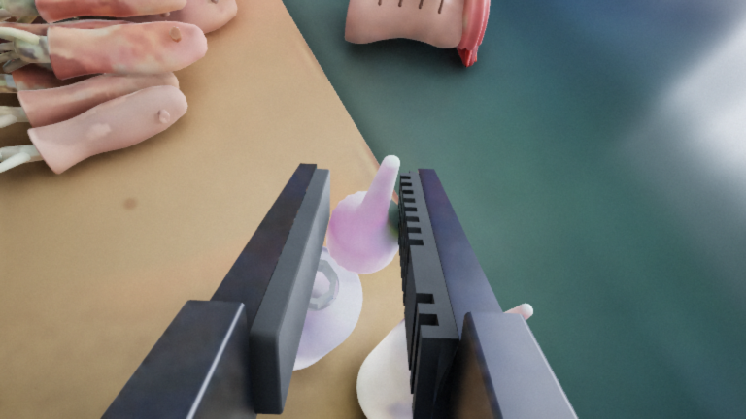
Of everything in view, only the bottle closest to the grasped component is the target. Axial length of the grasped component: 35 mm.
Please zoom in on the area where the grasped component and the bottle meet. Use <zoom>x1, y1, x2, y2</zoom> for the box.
<zoom>230, 140, 430, 340</zoom>
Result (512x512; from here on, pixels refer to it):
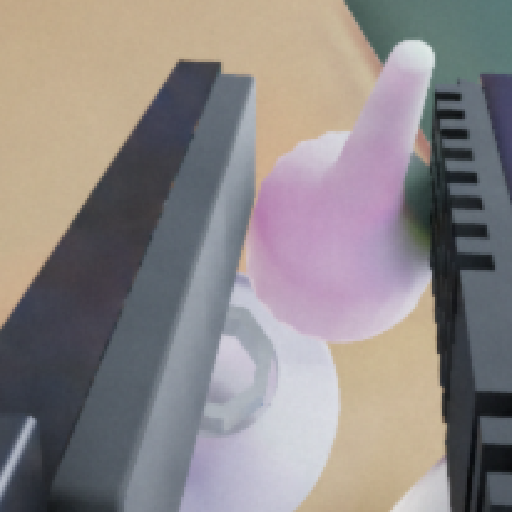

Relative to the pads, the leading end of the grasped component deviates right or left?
left

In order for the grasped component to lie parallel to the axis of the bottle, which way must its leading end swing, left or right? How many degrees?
right, 1°

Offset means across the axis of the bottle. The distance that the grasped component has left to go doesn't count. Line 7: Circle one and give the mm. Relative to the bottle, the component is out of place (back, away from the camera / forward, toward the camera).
Back, away from the camera, 6.1 mm

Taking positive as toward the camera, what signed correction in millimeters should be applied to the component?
+6.1 mm

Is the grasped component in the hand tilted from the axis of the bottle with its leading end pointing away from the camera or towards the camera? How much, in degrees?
towards, 1°

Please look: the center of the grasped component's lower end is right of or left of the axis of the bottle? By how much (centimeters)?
right, 0.95 cm

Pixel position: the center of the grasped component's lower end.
(335, 258)

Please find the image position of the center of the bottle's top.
(212, 357)

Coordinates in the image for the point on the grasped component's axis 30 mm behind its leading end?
(394, 90)

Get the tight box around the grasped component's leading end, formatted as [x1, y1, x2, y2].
[244, 177, 425, 346]

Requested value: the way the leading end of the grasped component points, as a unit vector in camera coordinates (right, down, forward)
[-0.16, 0.44, 0.88]

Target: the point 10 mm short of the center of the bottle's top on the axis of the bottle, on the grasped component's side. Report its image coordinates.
(214, 326)

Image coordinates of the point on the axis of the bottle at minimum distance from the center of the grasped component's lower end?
(217, 299)

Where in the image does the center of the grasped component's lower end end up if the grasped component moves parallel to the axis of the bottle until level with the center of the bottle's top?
(314, 320)
